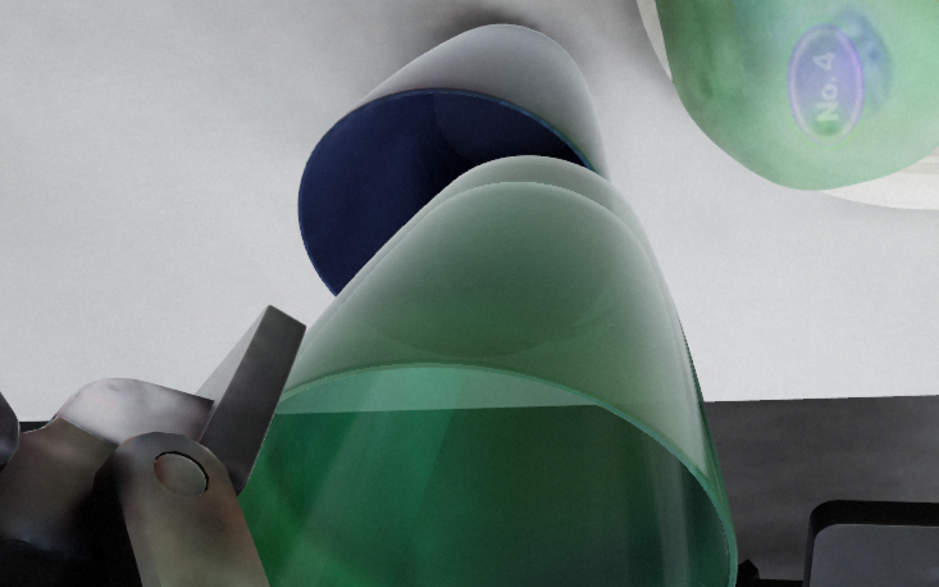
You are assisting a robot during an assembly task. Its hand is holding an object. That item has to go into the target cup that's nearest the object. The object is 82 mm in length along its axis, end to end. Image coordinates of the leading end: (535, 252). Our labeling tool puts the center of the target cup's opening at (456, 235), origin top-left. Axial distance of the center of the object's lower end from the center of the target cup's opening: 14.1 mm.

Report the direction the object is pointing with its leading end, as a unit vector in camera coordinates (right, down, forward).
[0.07, -0.53, 0.85]

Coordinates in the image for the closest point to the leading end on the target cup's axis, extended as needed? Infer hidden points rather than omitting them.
(443, 268)

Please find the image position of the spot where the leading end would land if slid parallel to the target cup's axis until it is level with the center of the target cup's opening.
(543, 219)

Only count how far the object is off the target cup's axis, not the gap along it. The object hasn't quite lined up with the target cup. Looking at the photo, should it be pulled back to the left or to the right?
It should be pulled back to the left.

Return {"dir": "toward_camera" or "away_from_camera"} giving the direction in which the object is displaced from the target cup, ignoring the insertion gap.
{"dir": "toward_camera"}

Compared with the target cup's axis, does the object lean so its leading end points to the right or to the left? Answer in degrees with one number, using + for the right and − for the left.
-1
